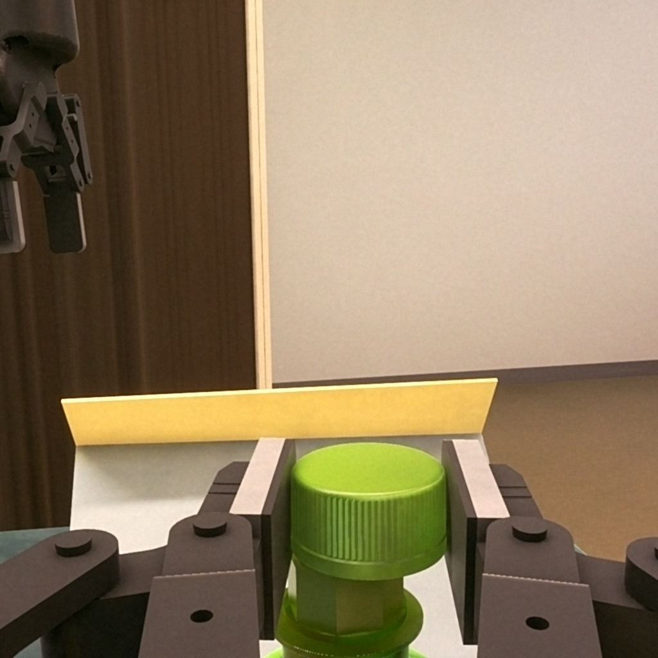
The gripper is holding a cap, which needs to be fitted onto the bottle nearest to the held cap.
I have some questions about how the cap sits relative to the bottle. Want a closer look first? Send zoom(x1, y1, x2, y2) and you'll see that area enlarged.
zoom(220, 328, 550, 658)
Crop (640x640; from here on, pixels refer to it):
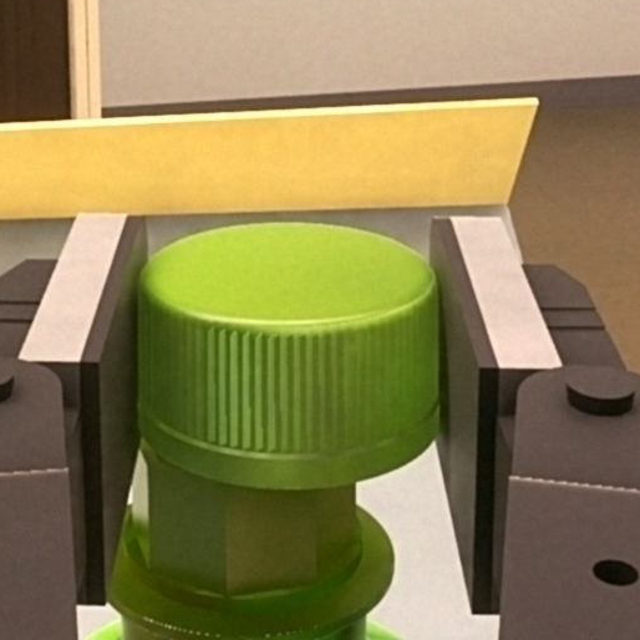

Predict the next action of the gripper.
Move the cap 0.0048 m left and 0.0123 m farther from the camera. Then guide it straight on.
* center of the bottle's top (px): (242, 433)
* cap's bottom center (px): (288, 416)
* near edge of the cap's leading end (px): (290, 490)
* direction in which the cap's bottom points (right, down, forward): [0.01, 0.98, 0.18]
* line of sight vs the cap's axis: 65 degrees

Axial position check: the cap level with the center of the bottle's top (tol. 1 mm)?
no
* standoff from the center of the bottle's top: 0.0079 m
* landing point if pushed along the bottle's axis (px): (288, 489)
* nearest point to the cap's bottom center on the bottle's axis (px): (241, 365)
